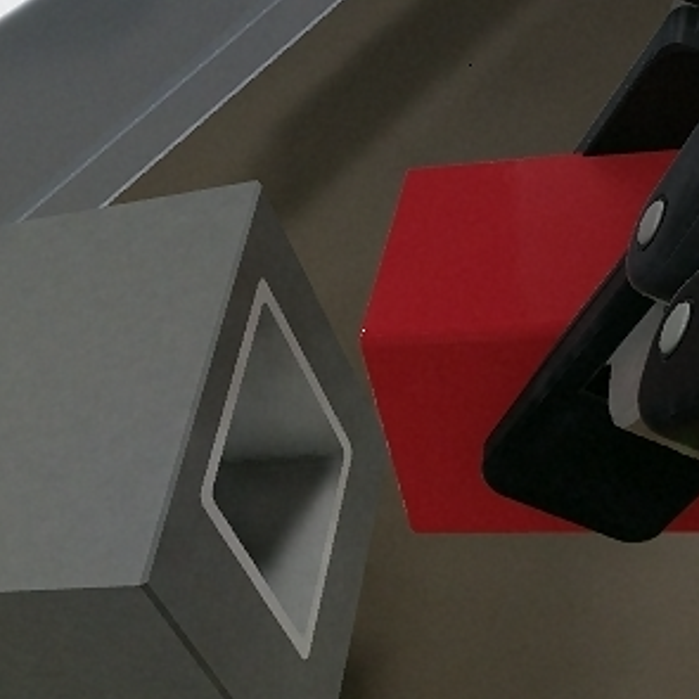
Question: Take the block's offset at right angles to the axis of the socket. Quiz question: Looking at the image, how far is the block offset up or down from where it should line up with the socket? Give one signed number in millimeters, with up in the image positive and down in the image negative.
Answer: +14 mm
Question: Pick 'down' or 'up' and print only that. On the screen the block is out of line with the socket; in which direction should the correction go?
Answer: down
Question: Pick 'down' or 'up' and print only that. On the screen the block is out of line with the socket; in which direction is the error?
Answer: up
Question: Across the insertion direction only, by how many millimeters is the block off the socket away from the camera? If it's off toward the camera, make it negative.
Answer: -10 mm
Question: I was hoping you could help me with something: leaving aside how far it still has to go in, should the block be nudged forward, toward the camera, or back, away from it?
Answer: back
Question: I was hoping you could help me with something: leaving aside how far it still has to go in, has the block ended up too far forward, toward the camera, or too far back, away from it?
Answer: forward
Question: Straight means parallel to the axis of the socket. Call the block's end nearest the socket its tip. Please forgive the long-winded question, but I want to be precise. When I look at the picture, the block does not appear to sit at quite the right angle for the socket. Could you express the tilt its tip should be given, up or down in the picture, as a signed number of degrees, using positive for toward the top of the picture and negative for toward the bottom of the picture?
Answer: -4°
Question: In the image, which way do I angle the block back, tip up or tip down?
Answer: Tip down
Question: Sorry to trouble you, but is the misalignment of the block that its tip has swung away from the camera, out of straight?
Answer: No
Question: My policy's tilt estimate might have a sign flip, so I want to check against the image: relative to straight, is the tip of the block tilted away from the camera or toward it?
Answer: The tip is tilted toward the camera.
